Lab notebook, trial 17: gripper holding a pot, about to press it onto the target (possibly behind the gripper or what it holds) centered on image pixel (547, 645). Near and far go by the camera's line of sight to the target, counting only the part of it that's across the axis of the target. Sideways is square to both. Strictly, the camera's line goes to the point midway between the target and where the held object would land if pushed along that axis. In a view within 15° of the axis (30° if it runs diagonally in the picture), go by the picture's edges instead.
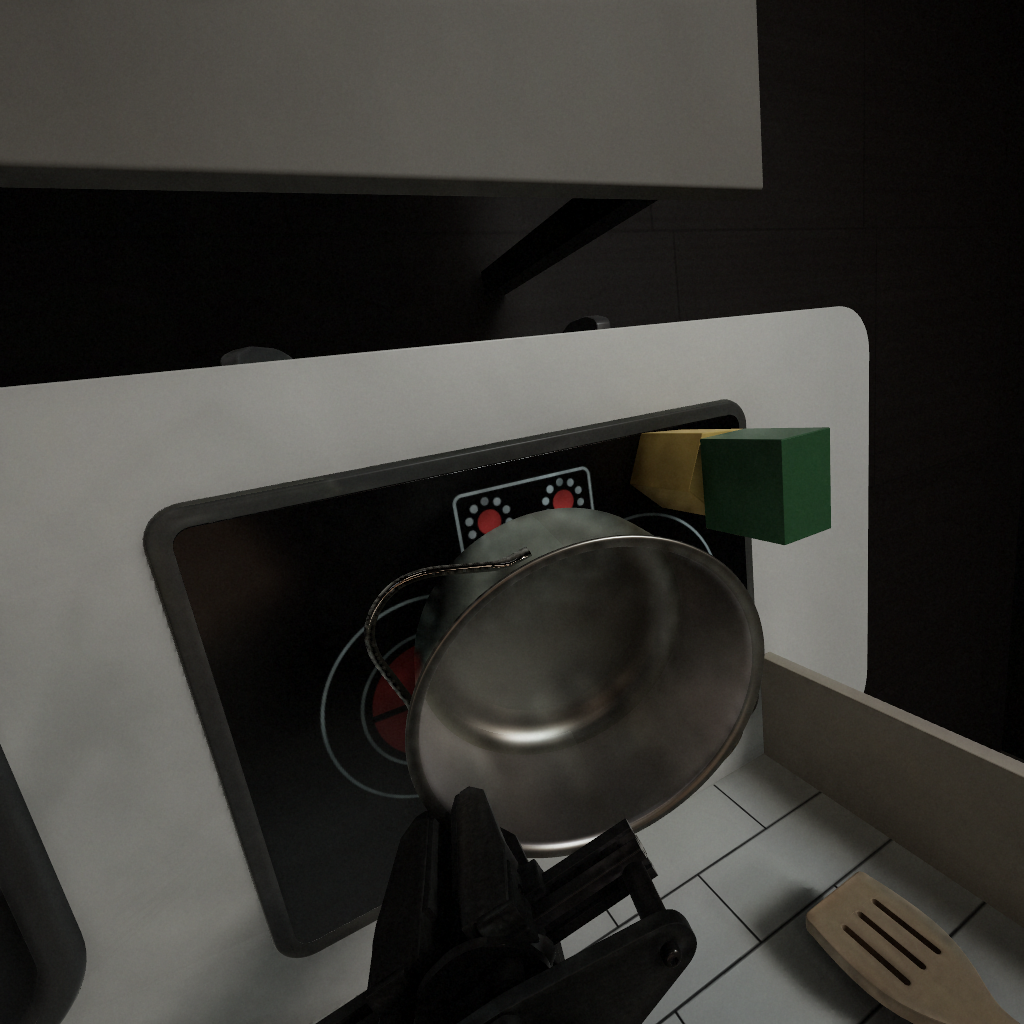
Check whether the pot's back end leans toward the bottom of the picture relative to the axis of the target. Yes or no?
yes
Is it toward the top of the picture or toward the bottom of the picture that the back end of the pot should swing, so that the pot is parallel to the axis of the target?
up
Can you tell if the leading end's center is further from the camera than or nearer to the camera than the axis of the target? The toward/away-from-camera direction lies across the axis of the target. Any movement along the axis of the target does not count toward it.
nearer
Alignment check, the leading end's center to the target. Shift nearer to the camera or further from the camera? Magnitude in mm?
further, 23 mm
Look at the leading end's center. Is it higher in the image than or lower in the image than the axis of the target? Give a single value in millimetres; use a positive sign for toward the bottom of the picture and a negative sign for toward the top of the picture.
-6
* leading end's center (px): (547, 626)
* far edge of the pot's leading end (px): (617, 679)
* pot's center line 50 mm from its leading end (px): (598, 709)
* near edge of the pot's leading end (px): (462, 561)
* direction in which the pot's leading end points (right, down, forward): [-0.26, -0.32, 0.91]
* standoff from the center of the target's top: 23 mm
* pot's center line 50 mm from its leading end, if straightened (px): (623, 680)
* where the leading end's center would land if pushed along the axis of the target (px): (522, 608)
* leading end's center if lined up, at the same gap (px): (574, 665)
